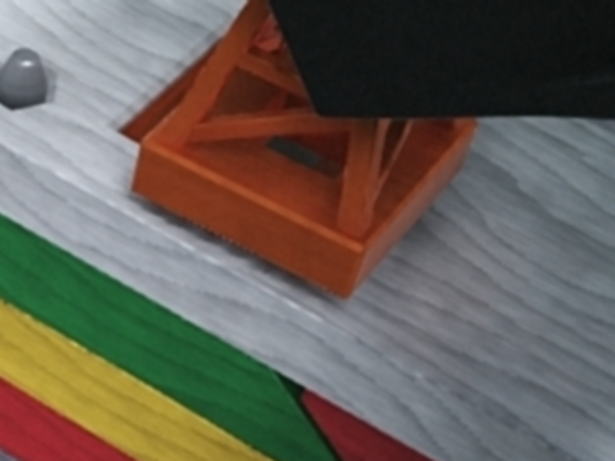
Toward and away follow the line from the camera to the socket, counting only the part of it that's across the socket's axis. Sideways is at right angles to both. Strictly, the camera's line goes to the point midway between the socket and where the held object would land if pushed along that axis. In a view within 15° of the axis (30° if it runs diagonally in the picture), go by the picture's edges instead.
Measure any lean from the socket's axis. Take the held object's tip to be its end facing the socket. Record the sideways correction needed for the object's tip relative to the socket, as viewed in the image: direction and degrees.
Left, 1.8°
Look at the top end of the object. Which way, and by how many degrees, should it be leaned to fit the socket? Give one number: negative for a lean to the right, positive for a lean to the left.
-1.8°
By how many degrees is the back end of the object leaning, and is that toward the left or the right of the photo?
1.8°, toward the left.
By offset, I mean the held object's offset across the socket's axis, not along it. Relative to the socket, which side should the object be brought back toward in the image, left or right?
Left
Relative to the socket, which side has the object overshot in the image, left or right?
Right
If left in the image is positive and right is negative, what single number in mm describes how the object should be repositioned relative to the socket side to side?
+4.0 mm
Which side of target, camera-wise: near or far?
Near.
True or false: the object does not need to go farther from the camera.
False
